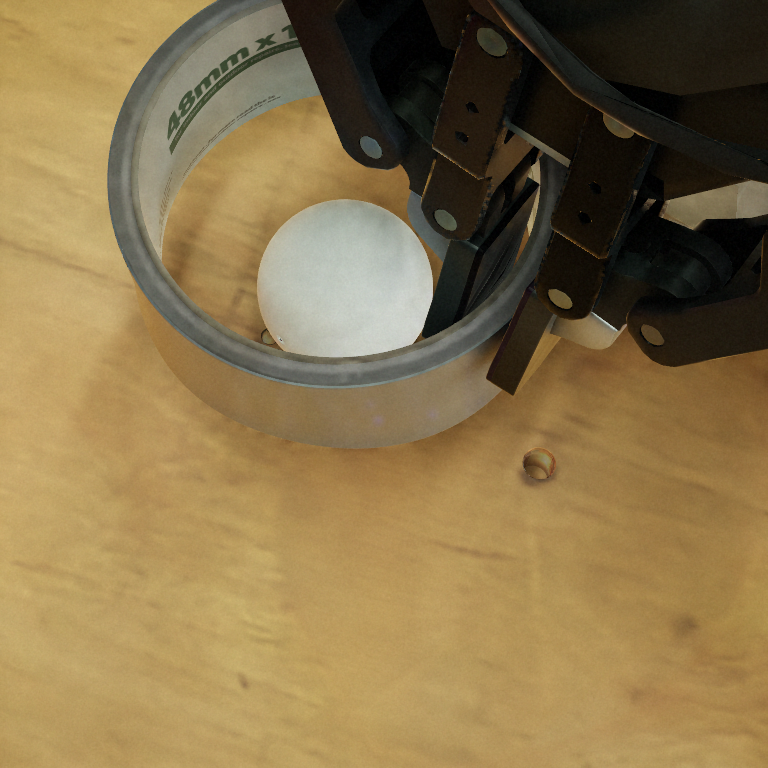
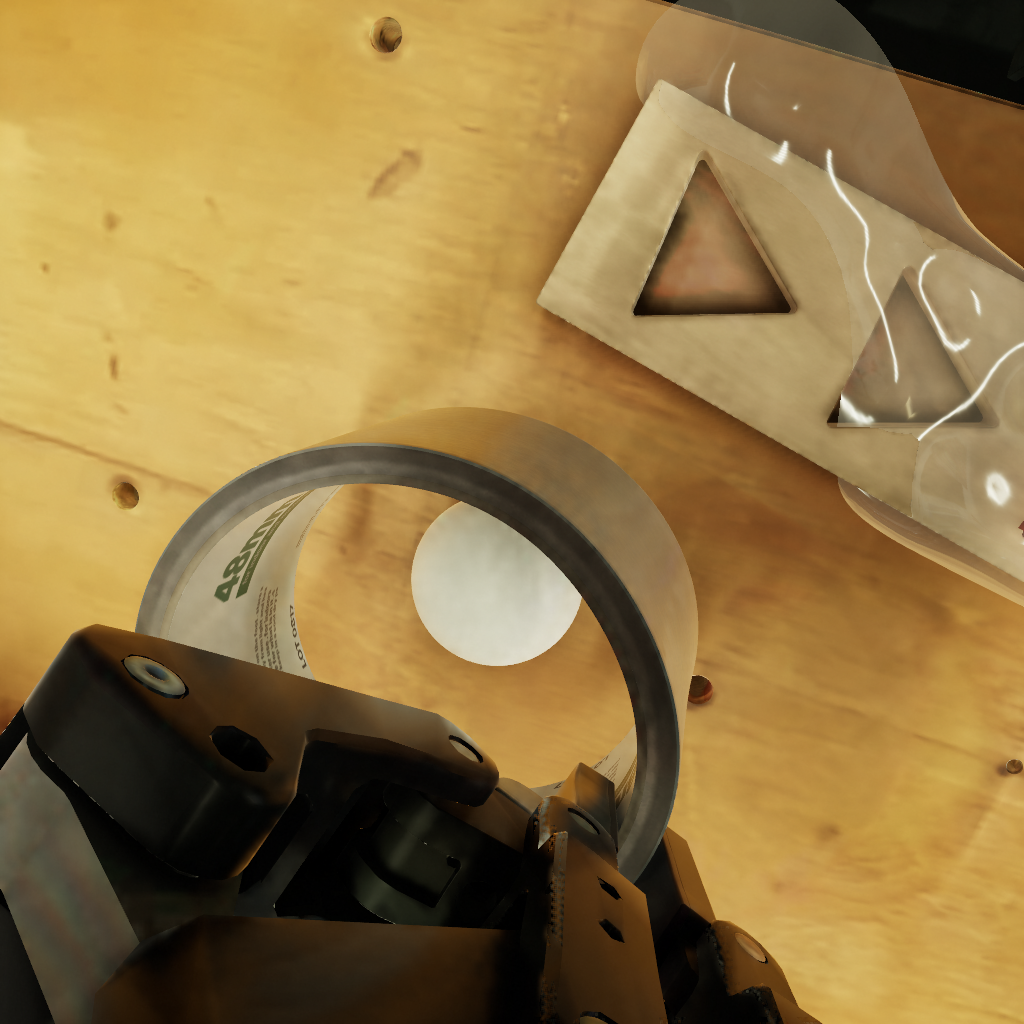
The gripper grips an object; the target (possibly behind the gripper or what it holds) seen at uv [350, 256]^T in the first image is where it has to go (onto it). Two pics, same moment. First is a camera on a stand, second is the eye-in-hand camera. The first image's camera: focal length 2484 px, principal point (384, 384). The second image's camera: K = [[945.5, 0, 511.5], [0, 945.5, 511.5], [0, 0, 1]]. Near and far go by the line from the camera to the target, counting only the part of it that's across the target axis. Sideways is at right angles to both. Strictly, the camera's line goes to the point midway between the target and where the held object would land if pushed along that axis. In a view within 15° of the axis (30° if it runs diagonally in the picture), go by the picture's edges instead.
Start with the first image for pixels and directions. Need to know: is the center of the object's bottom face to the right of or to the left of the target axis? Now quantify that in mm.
1 mm left
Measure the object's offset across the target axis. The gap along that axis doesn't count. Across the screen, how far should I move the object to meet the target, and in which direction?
1 mm to the right
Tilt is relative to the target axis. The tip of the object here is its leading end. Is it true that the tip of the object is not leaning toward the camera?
Yes
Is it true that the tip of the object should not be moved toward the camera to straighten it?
No
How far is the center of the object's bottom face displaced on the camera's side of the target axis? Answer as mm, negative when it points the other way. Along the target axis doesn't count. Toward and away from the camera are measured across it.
1
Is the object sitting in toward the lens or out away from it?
in
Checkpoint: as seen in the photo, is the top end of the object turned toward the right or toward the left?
left
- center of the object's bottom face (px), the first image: (345, 251)
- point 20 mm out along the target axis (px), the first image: (357, 221)
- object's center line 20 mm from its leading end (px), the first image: (342, 217)
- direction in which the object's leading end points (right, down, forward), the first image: [0.02, 0.30, 0.95]
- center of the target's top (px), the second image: (482, 603)
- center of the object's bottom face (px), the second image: (470, 617)
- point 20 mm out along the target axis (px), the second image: (464, 633)
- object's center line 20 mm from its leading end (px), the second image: (439, 651)
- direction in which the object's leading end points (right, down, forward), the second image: [0.25, -0.21, 0.94]
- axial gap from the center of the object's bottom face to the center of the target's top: 6 mm
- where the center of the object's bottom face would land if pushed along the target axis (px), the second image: (476, 609)
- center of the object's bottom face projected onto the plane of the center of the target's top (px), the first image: (344, 261)
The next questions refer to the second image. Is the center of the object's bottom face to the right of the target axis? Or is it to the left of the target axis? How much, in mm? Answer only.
1 mm left
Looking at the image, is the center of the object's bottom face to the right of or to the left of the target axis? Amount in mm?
1 mm left
